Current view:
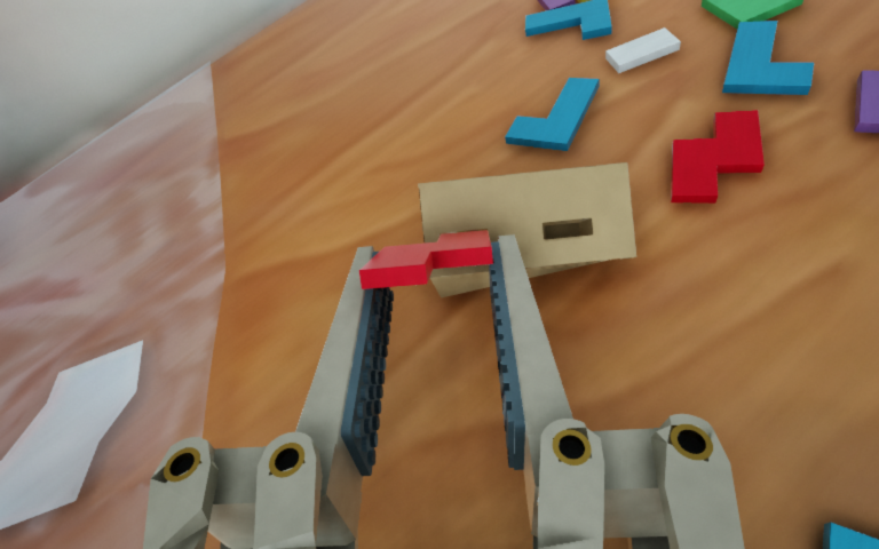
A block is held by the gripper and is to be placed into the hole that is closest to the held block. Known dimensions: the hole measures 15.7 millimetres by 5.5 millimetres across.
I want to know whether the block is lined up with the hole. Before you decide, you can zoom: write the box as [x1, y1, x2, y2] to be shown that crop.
[410, 170, 560, 320]
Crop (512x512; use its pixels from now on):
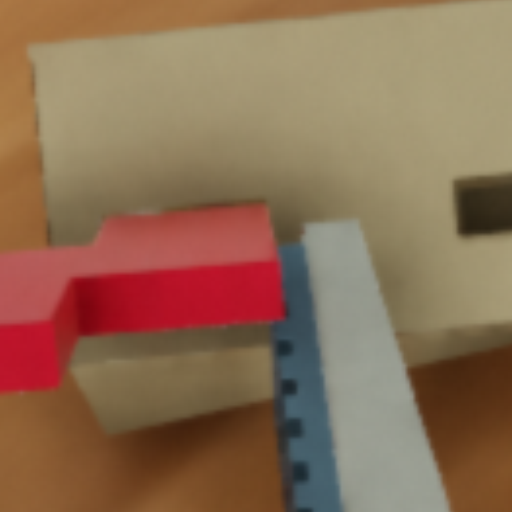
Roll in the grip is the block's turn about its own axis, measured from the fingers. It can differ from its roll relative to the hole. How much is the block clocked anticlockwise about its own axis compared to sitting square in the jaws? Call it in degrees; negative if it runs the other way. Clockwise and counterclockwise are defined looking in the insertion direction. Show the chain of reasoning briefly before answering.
Across its leading end, its midline runs from [106, 241] to [267, 227]
Square in the fingers, that would run from [106, 241] to [267, 228]
So it's rolled about 0°
Answer: 0
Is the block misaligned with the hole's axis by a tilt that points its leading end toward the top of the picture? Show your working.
Leading end at [186, 234]
30 mm back along its center line: [180, 299]
If it were straight, that would be at [206, 205]
The difference has a component of 93.8 px toward the bottom of the picture
At about 13.82 px/mm, that's 93.8 / 13.82 = 6.8 mm
Its rear end leans asin(6.8 / 30) = 13° that way, so its leading end points toward the top of the picture
Answer: Yes
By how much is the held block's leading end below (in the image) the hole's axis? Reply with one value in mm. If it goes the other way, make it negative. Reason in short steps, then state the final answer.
Leading end at [186, 234], hole at [184, 235]
Gap along the axis ≈ 2.3 mm
Pushed straight in, it lands at [185, 236]
Its miss has a component of 1.2 px toward the bottom of the picture
Scale that way ≈ 10.78 px/mm
Offset = 1.2 / 10.78 = 0.1 mm
Answer: 0.1
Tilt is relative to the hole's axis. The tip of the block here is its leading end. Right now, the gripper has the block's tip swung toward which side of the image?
Right
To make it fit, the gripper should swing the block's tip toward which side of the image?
Left
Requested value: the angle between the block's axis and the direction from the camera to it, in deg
9°
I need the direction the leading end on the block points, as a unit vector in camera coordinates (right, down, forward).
[0.07, -0.23, 0.97]
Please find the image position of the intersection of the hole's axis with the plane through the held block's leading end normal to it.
[185, 233]
